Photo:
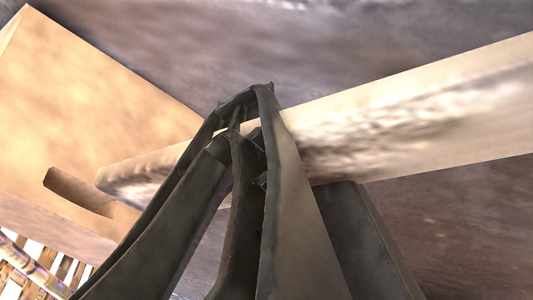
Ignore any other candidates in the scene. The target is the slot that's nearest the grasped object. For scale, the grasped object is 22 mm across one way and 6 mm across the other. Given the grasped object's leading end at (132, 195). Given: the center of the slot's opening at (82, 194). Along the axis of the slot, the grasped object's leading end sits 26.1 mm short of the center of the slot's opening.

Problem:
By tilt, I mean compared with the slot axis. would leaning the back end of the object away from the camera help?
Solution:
no
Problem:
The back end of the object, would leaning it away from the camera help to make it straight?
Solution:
No
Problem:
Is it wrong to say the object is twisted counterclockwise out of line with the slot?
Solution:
No
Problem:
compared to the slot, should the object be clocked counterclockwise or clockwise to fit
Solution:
clockwise
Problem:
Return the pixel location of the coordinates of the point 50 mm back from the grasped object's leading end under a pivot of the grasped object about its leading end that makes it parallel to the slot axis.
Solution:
(263, 148)
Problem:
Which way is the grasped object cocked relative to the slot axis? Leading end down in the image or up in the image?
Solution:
up
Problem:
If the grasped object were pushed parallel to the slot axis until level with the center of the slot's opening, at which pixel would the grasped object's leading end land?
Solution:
(85, 211)
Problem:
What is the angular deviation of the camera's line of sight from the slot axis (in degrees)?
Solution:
27 degrees
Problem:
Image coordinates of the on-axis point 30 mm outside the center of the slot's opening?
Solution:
(136, 172)
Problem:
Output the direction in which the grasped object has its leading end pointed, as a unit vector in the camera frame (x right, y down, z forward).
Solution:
[-0.70, 0.18, 0.69]
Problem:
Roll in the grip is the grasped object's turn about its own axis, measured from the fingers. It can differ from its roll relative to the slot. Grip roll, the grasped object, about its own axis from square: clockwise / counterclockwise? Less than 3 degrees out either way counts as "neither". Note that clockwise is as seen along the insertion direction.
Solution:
counterclockwise
